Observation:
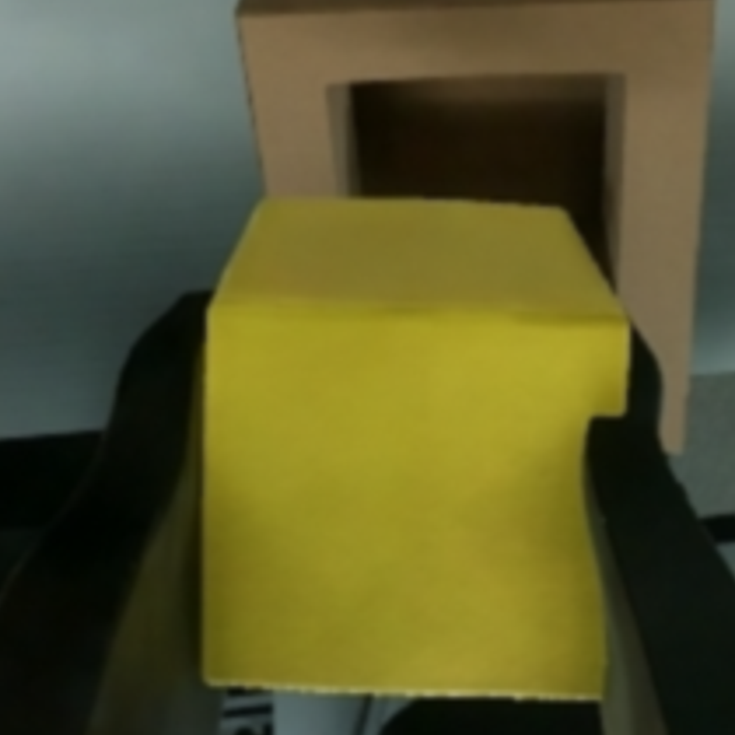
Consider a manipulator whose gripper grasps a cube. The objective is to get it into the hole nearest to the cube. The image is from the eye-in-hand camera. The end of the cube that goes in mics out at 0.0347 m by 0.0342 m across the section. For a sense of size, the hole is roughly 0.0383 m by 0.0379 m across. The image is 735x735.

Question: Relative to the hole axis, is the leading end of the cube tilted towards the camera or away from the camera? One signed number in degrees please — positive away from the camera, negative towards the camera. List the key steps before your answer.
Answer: If it were straight, the cube would be seen about 43° from end-on
It's seen about 22° from end-on
Its rear end leans 43 - 22 = 21° towards the camera, so its leading end points away from the camera
Answer: 21
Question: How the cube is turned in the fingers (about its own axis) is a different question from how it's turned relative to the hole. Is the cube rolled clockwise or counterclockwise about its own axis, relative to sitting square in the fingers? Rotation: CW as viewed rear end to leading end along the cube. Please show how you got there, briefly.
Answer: Across its leading end, its midline runs from (257, 338) to (560, 349)
Square in the fingers, that would run from (257, 351) to (560, 336)
So it's rolled about 5° clockwise
Answer: clockwise
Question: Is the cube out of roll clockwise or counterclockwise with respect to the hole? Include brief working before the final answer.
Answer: Across its leading end, its midline runs from (257, 338) to (560, 349)
Matched to the hole, that would run from (257, 351) to (560, 336)
So it's rolled about 5° clockwise
Answer: clockwise
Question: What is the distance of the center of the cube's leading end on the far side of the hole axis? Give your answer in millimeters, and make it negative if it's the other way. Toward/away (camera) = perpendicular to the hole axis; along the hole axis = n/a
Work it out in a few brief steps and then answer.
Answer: Leading end at (408, 344), hole at (478, 198)
Gap along the axis ≈ 27.7 mm
Pushed straight in, it lands at (420, 201)
Its miss has a component of 5.2 px away from the camera
Scale that way ≈ 6.07 px/mm
Offset = 5.2 / 6.07 = 0.9 mm
Answer: 0.9
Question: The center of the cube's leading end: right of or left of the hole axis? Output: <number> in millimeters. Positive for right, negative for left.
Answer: -7.9
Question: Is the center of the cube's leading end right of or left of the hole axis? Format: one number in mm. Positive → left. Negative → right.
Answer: 7.9
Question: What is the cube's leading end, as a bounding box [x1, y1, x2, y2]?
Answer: [256, 192, 568, 490]
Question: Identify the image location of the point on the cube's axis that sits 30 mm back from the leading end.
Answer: (402, 479)
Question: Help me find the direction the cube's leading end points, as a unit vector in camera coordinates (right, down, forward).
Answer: [0.02, -0.16, 0.99]
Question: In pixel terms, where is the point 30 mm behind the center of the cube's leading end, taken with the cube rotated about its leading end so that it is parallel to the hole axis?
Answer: (389, 578)
